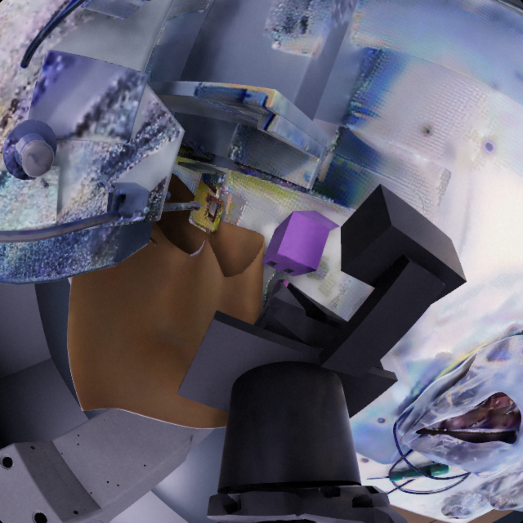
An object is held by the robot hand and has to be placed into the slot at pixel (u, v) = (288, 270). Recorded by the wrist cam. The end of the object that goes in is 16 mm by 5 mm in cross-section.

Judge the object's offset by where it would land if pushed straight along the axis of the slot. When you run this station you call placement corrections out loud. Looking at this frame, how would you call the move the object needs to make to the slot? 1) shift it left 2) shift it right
2

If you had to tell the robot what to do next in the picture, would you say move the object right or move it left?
I'd say move it right.

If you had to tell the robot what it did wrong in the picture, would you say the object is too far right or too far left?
I'd say it's too far left.
